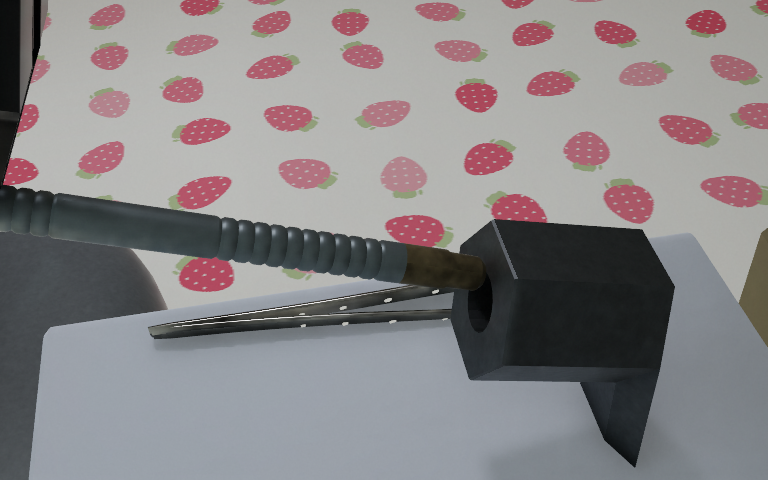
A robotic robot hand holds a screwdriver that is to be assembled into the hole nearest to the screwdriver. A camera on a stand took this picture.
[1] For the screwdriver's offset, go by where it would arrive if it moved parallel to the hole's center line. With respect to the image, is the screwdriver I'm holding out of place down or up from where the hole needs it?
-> up
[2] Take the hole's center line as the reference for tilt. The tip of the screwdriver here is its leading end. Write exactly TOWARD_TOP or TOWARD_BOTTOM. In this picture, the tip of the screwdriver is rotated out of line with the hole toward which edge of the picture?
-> TOWARD_BOTTOM
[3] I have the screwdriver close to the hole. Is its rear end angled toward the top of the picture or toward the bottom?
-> Top
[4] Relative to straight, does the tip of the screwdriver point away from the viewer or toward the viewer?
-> away
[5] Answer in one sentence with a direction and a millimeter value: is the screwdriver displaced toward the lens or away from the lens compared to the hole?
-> It is displaced 3 mm toward the lens.
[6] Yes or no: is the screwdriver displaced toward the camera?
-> Yes
